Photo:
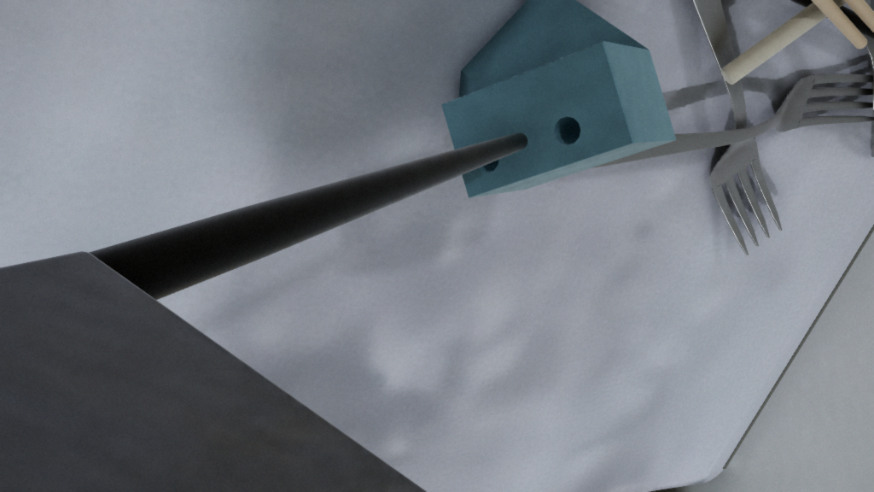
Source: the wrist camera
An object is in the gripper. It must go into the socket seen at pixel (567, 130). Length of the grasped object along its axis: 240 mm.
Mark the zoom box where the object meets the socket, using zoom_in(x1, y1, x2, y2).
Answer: zoom_in(410, 60, 590, 240)
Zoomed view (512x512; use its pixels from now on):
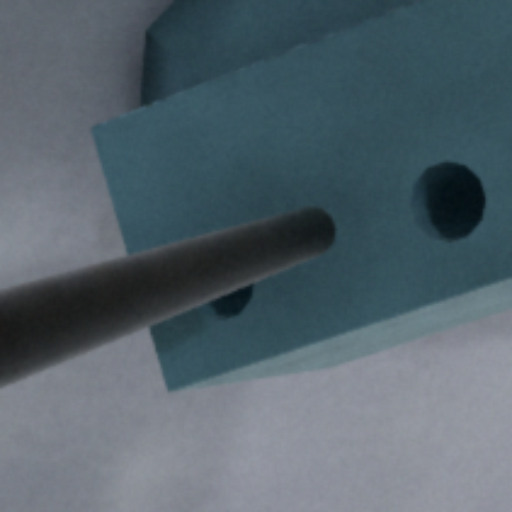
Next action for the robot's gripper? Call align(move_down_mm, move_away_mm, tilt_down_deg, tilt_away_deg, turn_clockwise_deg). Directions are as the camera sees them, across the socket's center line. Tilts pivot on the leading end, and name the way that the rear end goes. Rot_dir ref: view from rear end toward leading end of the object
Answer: align(-2.1, -8.7, -4, 9, 0)
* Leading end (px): x=313, y=230
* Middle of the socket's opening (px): x=447, y=201
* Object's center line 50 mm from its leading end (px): x=144, y=288
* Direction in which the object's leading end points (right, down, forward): [0.32, -0.18, 0.93]
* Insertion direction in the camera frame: [0.47, -0.11, 0.87]
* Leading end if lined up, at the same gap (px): x=403, y=203
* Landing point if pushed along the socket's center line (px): x=360, y=228
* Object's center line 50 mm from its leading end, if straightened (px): x=45, y=244
